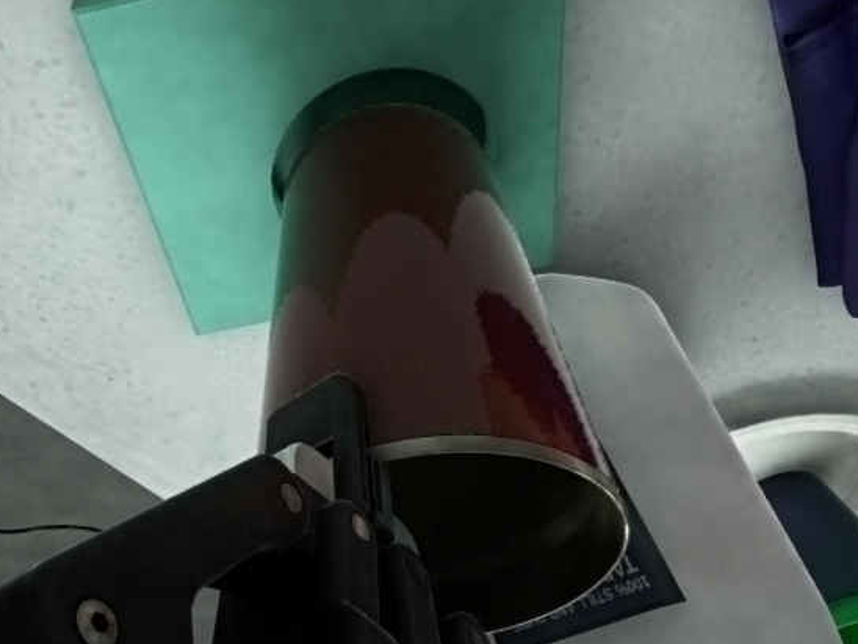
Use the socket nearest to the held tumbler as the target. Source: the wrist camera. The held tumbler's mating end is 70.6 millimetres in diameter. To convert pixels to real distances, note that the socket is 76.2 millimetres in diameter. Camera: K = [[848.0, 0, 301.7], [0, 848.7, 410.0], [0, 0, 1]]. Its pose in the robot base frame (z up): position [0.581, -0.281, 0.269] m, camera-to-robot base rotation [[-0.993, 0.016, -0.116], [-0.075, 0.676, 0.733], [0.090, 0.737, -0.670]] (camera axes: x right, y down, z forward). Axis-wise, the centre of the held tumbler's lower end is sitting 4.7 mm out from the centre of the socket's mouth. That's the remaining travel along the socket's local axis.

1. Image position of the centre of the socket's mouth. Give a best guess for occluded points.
(383,177)

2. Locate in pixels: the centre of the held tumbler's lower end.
(386,193)

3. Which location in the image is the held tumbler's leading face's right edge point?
(487,167)

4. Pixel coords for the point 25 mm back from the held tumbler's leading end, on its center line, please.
(392,241)

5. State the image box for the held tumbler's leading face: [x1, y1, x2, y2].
[284, 100, 487, 271]

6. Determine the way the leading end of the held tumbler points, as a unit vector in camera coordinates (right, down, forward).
[-0.02, -0.77, 0.63]

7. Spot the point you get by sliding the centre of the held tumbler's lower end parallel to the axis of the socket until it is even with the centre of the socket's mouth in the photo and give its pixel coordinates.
(383,186)

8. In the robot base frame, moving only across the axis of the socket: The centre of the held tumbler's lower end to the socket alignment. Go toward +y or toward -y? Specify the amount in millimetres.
3.3 mm -y

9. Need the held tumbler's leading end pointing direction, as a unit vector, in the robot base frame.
[-0.07, -0.05, -1.00]

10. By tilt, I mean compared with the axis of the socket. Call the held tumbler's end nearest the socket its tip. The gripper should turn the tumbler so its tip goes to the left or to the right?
So the tip goes to the left.

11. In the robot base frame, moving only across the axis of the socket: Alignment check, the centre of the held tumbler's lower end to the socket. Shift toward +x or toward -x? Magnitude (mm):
0.5 mm +x

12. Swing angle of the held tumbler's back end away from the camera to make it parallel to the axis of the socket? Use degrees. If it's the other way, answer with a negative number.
-1

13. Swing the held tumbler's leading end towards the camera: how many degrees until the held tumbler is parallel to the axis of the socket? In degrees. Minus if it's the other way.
-1

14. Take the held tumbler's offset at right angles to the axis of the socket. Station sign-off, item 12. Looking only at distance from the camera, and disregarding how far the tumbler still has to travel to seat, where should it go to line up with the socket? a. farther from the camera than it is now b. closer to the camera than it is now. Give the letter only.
b

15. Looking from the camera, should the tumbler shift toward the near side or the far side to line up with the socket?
Near side
